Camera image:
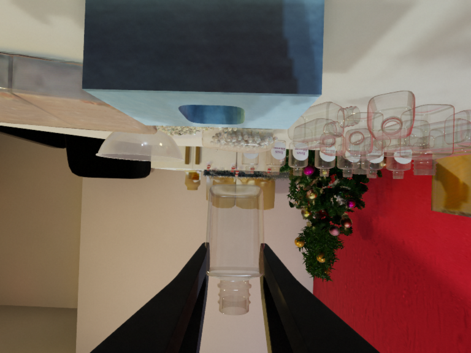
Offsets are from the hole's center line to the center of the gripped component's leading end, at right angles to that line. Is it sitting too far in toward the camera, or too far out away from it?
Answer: Too far out away from it
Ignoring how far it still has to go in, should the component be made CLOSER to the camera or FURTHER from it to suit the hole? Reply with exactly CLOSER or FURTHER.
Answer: CLOSER
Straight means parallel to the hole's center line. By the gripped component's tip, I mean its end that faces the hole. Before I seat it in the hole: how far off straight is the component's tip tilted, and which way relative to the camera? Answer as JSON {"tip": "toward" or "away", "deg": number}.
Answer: {"tip": "away", "deg": 18}
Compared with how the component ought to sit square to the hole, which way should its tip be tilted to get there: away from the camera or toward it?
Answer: Toward it
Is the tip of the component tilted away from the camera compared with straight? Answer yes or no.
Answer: yes
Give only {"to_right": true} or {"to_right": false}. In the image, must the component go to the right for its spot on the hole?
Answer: {"to_right": false}
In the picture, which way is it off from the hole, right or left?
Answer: right
